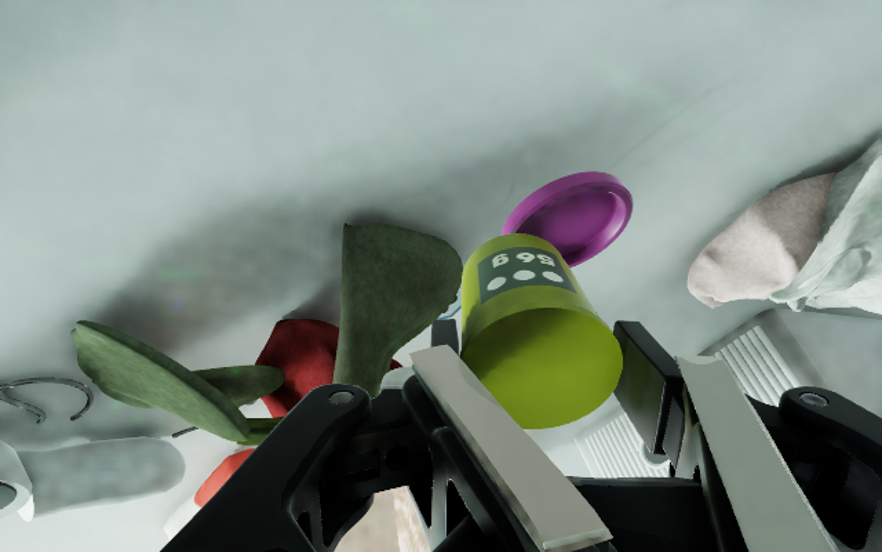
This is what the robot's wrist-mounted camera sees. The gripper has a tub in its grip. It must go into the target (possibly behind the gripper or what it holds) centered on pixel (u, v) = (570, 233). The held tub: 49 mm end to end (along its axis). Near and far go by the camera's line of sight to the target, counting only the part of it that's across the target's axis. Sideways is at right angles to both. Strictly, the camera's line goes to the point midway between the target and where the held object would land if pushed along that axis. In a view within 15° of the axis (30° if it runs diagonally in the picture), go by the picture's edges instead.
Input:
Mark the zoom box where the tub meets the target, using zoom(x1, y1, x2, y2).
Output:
zoom(260, 110, 660, 510)
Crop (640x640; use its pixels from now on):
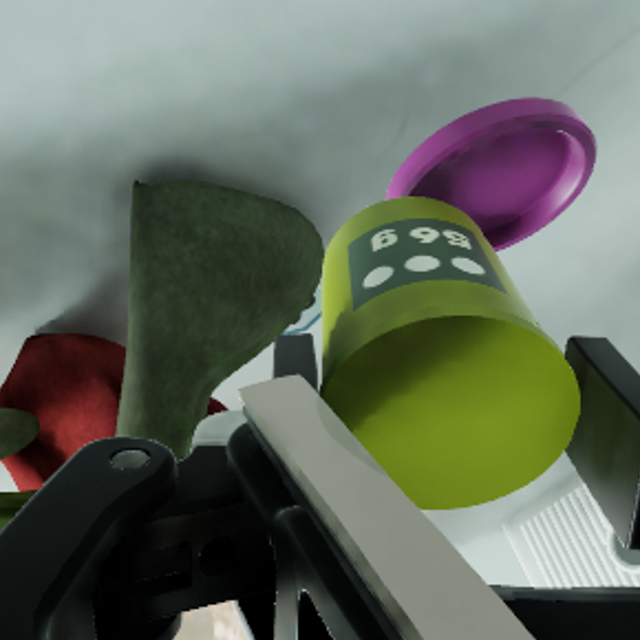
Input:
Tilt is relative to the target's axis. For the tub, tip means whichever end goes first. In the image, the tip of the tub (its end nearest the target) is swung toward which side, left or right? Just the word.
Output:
right
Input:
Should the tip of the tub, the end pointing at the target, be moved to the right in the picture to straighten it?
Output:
No
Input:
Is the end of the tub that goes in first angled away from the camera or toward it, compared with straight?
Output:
away
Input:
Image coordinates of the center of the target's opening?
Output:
(496, 196)
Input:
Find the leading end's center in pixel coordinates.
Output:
(405, 266)
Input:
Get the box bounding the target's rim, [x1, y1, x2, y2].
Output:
[409, 130, 583, 254]
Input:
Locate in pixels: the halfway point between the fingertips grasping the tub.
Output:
(435, 375)
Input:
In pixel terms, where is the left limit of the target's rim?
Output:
(412, 238)
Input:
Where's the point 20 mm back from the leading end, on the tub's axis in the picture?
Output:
(416, 320)
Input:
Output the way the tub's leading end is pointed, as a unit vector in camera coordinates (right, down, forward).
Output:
[-0.01, -0.56, 0.83]
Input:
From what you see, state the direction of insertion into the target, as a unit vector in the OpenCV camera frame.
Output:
[-0.28, -0.79, 0.55]
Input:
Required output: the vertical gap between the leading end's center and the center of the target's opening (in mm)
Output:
10
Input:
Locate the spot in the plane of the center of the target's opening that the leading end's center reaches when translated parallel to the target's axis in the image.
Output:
(390, 232)
